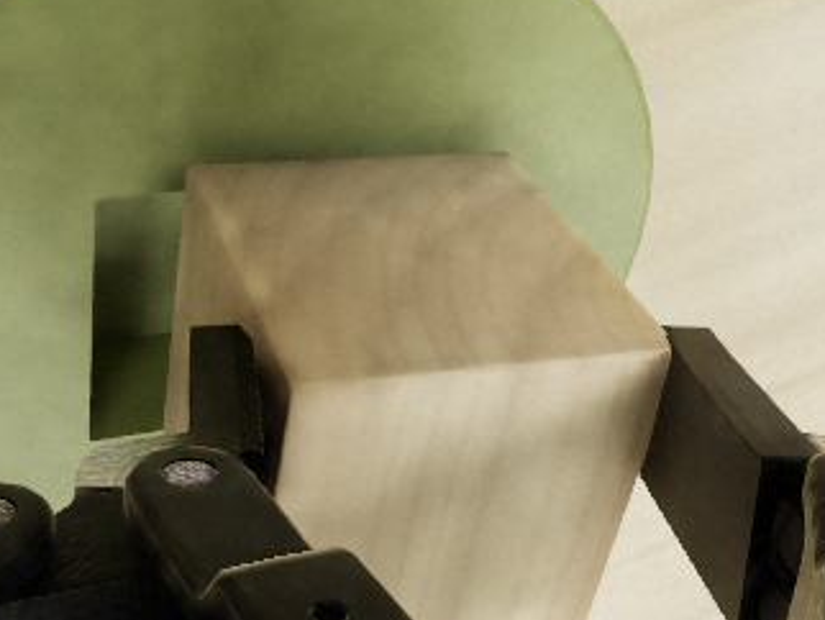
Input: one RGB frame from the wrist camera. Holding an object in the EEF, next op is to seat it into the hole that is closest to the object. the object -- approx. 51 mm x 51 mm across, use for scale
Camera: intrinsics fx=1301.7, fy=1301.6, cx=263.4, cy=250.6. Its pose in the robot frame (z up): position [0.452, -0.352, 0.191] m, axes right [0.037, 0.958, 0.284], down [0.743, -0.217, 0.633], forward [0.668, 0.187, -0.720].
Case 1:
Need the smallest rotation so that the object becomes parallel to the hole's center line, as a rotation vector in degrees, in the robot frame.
[0, 7, 0]
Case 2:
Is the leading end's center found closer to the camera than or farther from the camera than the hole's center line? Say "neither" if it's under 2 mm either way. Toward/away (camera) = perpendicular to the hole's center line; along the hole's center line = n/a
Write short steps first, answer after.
Leading end at [329, 297], hole at [249, 310]
Gap along the axis ≈ 5.9 mm
Pushed straight in, it lands at [317, 273]
Its miss has a component of 6.2 px closer to the camera
Scale that way ≈ 4.3 px/mm
Offset = 6.2 / 4.3 = 1.4 mm
Final answer: neither
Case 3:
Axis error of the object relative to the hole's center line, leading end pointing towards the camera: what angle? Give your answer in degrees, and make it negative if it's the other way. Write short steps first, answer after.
If it were straight, the object would be seen about 47° from end-on
It's seen about 41° from end-on
Its rear end leans 47 - 41 = 6° closer to the camera, so its leading end points farther from the camera
Final answer: -6
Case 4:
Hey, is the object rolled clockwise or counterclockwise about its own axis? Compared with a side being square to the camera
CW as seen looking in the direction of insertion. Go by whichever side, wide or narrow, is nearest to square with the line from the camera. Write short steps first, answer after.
Across its leading end, its midline runs from [172, 309] to [475, 286]
Square to the camera, that would run from [189, 374] to [471, 218]
So it's rolled about 31° clockwise
Final answer: Clockwise
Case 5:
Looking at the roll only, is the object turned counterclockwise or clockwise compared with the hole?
Clockwise
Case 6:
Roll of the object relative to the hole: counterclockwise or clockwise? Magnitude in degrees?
2 degrees clockwise
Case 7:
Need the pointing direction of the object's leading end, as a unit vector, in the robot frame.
[0.11, 0.00, -0.99]
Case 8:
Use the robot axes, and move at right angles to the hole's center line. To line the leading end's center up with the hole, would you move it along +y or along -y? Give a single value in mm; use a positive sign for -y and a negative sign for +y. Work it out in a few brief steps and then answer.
Move right ≈ -12.5 mm, along [-0.27, 0.96, 0.00]
Move farther from the camera ≈ 1.4 mm, along [0.96, 0.27, 0.00]
y: -12.5 × 0.96 + 1.4 × 0.27 = -11.6 mm
Final answer: 11.6
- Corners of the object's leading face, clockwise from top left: [185, 163], [508, 149], [446, 406], [161, 436]
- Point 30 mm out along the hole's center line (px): [306, 447]
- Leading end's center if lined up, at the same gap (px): [260, 335]
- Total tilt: 7 degrees
